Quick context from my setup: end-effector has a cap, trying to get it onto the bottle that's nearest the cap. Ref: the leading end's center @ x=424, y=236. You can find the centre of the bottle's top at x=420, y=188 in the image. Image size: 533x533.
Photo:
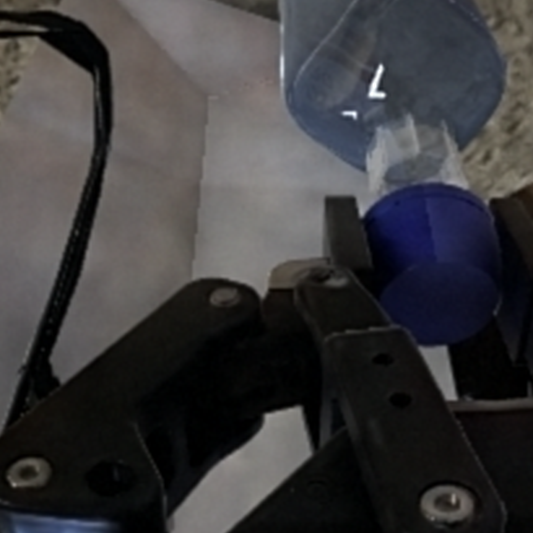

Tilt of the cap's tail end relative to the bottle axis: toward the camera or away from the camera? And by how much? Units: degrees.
Toward, 3°
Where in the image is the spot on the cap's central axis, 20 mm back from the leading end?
x=437, y=301
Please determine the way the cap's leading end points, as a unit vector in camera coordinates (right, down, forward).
[0.01, -0.60, 0.80]
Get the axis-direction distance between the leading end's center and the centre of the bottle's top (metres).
0.0326 m
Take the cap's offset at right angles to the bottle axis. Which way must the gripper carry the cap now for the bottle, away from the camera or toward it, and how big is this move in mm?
Away from the camera, 14.4 mm.
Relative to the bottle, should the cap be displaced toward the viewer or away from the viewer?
Away from the viewer
